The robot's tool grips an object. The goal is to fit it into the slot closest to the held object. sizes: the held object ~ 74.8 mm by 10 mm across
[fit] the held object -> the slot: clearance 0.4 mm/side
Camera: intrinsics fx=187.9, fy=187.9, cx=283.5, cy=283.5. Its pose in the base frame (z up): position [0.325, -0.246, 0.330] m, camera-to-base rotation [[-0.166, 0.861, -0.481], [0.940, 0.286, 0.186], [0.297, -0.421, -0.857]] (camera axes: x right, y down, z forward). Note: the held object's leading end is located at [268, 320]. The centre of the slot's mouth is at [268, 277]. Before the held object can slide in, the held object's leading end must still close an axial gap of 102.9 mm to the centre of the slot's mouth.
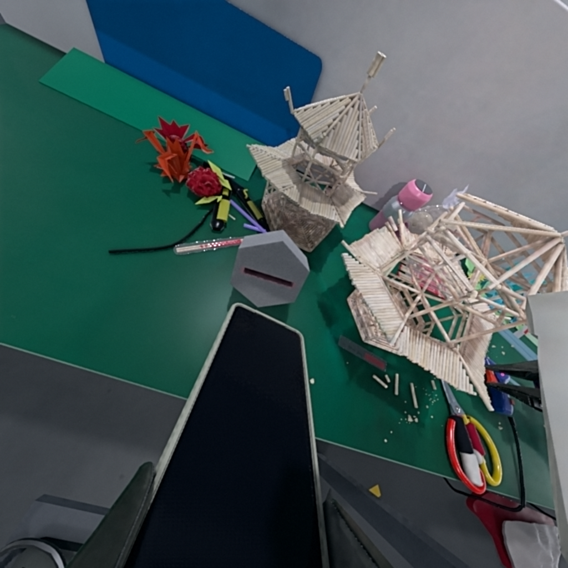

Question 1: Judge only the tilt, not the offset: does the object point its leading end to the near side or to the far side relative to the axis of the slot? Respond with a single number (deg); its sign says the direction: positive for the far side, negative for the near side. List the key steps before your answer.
If it were straight, the object would be seen about 44° from end-on
It's seen about 38° from end-on
Its back end leans 44 - 38 = 6° to the near side, so its leading end points to the far side
Final answer: 6

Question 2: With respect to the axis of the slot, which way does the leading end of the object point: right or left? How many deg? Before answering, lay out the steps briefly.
Leading end at [268, 320]
50 mm back along its center line: [262, 363]
If it were straight, that would be at [263, 367]
The difference has a component of 1.7 px left
At about 1.36 px/mm, that's 1.7 / 1.36 = 1.2 mm
Its back end leans asin(1.2 / 50) = 1° that way, so its leading end points right
Final answer: Right, 1°

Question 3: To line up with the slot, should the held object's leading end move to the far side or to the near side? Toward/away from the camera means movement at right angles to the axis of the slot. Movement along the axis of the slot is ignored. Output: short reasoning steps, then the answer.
Leading end at [268, 320], slot at [268, 277]
Gap along the axis ≈ 102.9 mm
Pushed straight in, it lands at [273, 268]
Its miss has a component of 9.6 px to the near side
Scale that way ≈ 0.6 px/mm
Offset = 9.6 / 0.6 = 16.0 mm
Final answer: Far side

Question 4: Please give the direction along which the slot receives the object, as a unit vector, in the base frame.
[-0.87, 0.00, -0.48]

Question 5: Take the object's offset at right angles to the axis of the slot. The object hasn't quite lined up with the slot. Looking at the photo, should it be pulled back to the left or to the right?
It should be pulled back to the left.

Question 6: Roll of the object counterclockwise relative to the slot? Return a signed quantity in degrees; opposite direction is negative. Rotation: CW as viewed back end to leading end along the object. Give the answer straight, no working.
-11

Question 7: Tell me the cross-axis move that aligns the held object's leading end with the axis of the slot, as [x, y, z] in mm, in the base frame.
[8.2, -1.7, -14.7]

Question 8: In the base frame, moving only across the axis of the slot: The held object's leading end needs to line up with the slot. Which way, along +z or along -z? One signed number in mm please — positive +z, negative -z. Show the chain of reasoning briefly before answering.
Move right ≈ -5.2 mm, along [-0.10, 0.98, 0.18]
Move to the far side ≈ 16.1 mm, along [0.47, 0.21, -0.86]
z: -5.2 × 0.18 + 16.1 × -0.86 = -14.8 mm
Final answer: -14.8
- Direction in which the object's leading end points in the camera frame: [0.01, -0.46, 0.89]
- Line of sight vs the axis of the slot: 32°
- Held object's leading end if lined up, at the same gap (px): [261, 331]
